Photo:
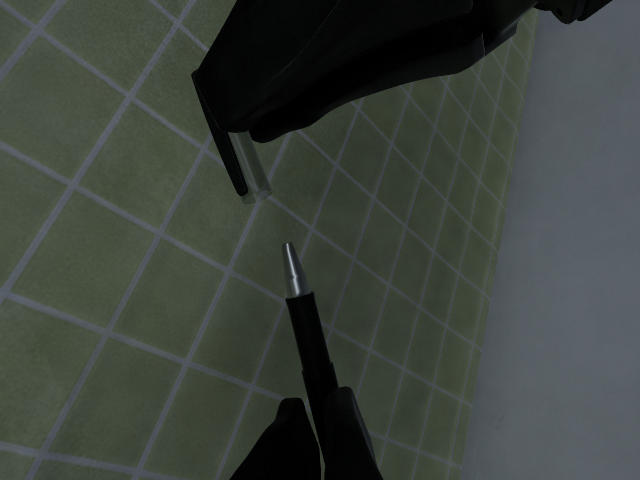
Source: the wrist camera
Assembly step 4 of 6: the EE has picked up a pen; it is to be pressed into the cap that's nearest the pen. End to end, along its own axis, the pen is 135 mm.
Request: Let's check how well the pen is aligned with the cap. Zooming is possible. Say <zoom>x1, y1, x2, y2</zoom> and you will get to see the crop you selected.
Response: <zoom>170, 120, 430, 380</zoom>
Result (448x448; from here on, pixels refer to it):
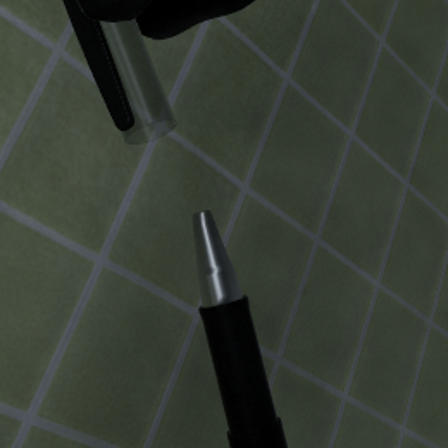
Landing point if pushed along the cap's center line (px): (164, 119)

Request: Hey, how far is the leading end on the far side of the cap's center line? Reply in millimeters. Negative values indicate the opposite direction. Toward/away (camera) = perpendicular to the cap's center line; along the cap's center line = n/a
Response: -5

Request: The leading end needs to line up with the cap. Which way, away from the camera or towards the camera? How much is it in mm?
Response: Away, 5 mm
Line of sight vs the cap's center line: 72.6°

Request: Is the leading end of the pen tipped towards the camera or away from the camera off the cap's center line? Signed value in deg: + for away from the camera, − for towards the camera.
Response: -10.0

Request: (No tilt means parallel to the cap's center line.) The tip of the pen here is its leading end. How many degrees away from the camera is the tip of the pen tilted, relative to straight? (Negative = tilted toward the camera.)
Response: -10.0°
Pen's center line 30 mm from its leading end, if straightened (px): (268, 383)
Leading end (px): (200, 211)
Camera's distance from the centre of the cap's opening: 13.1 cm

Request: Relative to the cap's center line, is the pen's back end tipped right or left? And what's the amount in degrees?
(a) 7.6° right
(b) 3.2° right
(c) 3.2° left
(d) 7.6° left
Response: d
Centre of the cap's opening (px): (151, 132)
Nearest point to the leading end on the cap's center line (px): (186, 222)
